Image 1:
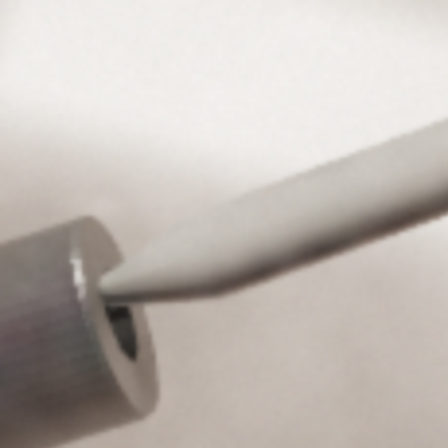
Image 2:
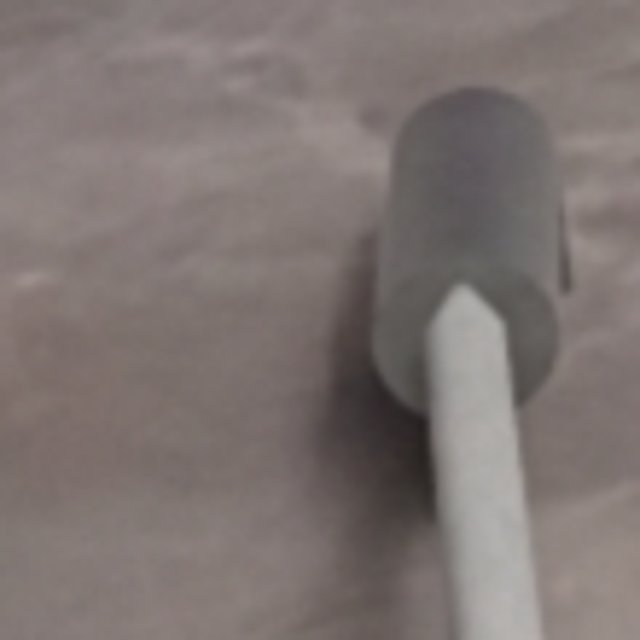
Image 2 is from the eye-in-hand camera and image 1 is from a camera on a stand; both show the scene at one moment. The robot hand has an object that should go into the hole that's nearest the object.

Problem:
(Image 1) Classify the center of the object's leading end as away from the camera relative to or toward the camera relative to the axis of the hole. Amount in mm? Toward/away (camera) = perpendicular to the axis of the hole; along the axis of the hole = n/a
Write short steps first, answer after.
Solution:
Image 1: leading end at (100, 294), hole at (119, 315)
Image 2: leading end at (460, 295), hole at (466, 341)
Let g be the gap along the axis, d the offset away from image 1's camera, and s the offset downward in image 1
s ≈ -1.8 mm
In image 1 it looks -0.8 mm out along the axis: 0.97 g + 0.25 d = -0.8
In image 2 it looks -3.6 mm out along the axis: 0.45 g + 0.74 d + 0.5 s = -3.6
Solving: g = 0.1 mm, d = -3.7 mm
So: Toward, 3.7 mm
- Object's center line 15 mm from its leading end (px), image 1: (295, 222)
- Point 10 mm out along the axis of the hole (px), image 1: (248, 274)
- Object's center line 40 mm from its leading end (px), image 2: (487, 562)
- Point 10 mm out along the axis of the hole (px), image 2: (464, 399)
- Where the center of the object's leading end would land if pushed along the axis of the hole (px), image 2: (460, 294)
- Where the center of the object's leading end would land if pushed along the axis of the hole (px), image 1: (99, 295)
